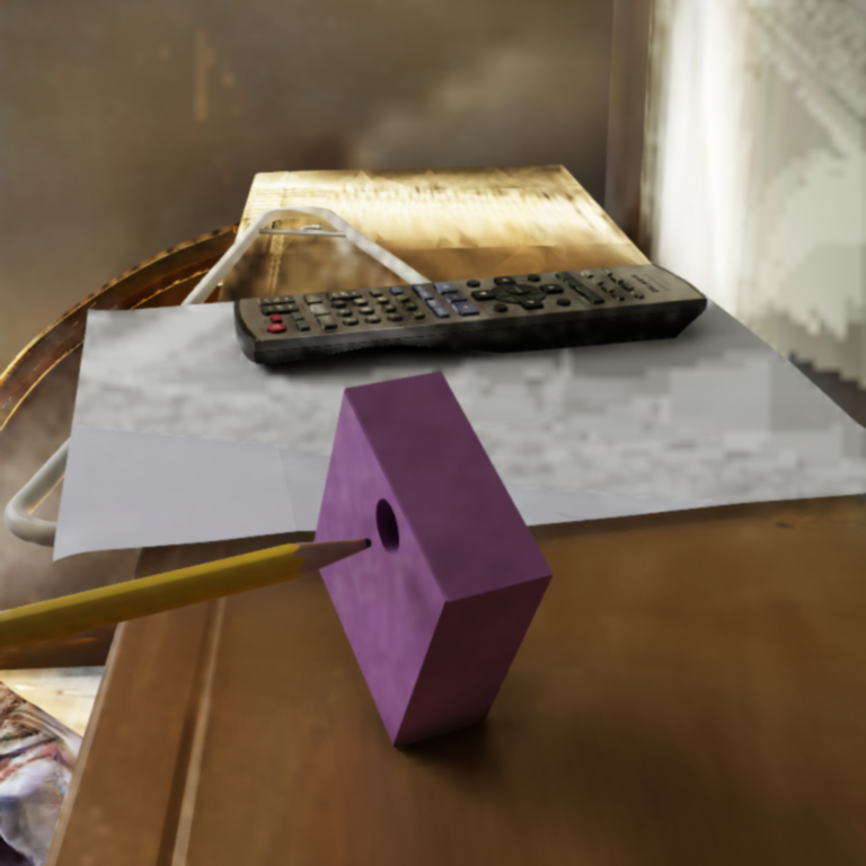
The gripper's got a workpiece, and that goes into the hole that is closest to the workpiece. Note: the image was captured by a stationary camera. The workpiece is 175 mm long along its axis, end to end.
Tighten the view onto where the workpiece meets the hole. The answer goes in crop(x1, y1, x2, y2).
crop(230, 460, 420, 650)
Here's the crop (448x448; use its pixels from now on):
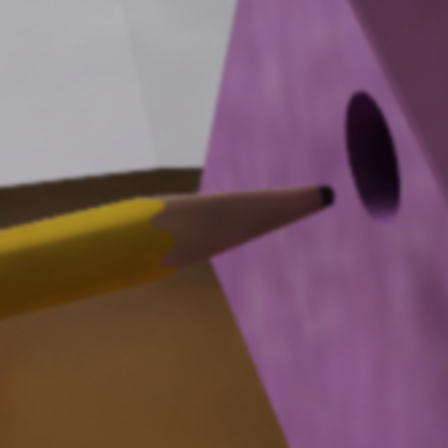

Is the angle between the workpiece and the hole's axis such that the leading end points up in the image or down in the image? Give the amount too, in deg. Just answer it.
0.4 degrees up

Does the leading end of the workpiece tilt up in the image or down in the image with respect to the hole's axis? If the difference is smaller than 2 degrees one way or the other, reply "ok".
ok

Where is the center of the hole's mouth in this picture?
(372, 159)

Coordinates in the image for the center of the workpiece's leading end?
(335, 194)

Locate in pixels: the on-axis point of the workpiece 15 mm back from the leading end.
(173, 233)

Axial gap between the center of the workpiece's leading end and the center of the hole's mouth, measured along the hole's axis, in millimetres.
3.8 mm

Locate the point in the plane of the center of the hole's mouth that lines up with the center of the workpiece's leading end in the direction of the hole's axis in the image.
(374, 184)

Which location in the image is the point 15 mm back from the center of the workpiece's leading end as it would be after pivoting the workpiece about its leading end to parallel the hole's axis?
(174, 232)
